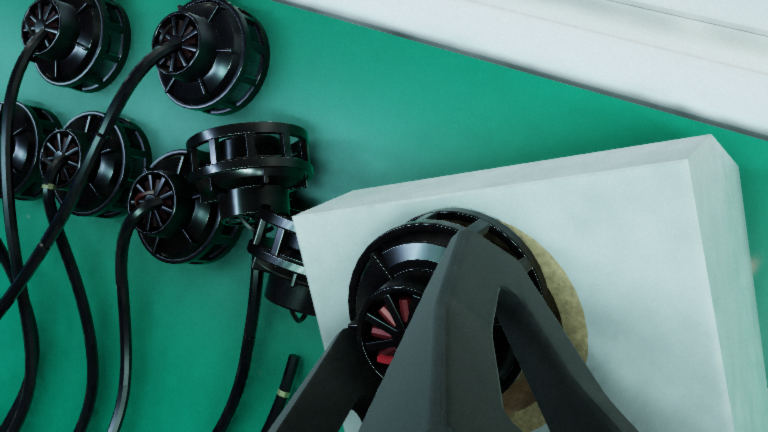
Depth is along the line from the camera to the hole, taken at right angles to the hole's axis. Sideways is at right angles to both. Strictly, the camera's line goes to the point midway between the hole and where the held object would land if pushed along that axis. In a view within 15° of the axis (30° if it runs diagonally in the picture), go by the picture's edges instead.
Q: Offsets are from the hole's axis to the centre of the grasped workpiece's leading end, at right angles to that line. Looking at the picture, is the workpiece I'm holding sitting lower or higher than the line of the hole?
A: higher

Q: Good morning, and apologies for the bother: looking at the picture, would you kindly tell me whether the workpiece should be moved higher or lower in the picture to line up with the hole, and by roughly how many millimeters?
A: Lower, by 6.3 mm

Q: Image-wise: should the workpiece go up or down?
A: Down
